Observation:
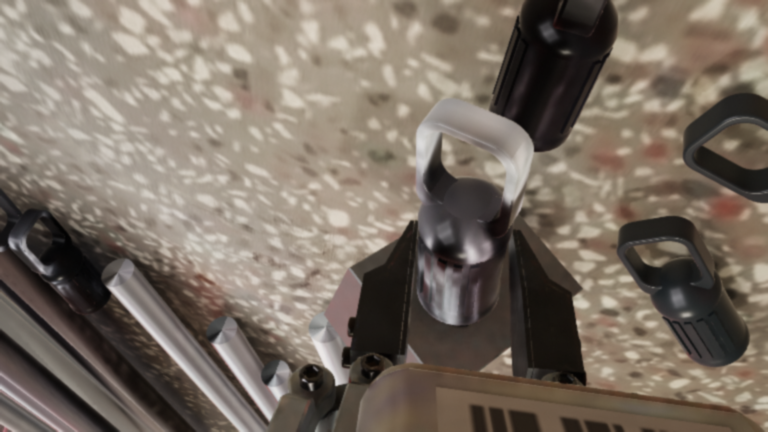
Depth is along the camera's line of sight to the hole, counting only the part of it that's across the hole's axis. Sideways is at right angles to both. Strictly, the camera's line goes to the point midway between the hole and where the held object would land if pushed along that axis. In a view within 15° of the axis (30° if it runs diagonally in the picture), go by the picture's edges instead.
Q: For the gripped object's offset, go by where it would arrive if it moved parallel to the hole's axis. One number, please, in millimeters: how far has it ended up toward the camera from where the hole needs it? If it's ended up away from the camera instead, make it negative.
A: +8 mm
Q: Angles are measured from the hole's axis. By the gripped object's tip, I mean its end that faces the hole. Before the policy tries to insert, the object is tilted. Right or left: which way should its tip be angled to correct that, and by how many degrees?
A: Left, 16 degrees
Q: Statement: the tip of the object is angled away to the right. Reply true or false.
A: true
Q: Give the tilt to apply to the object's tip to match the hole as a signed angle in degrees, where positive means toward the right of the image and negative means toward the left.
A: -16°
